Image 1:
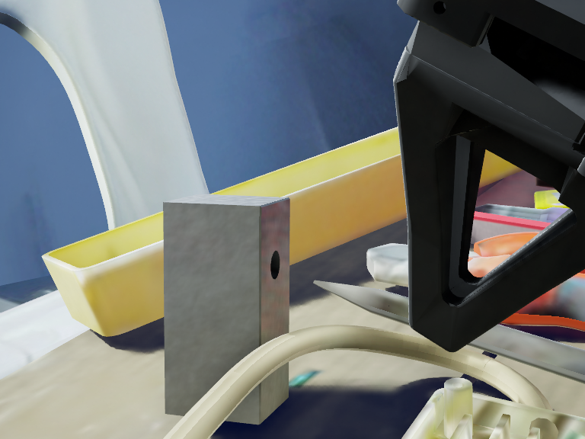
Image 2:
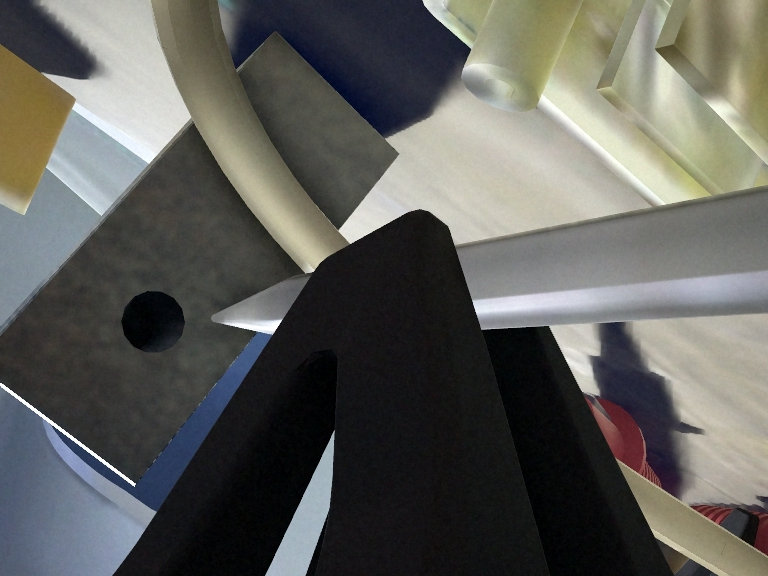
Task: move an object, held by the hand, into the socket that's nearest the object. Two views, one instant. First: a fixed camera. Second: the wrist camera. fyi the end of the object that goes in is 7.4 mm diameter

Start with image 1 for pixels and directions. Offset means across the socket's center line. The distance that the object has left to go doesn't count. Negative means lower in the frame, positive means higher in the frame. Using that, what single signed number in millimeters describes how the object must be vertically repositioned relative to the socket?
+4.2 mm
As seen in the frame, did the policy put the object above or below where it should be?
Below
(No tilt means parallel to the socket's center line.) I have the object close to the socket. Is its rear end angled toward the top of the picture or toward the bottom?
Bottom
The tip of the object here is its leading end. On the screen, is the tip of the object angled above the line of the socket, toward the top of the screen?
Yes
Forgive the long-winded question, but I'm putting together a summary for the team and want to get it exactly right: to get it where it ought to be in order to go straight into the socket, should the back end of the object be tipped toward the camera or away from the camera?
Away
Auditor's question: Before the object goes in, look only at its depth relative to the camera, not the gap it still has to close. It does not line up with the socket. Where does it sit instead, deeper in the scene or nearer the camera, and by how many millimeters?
Nearer the camera, 3.2 mm
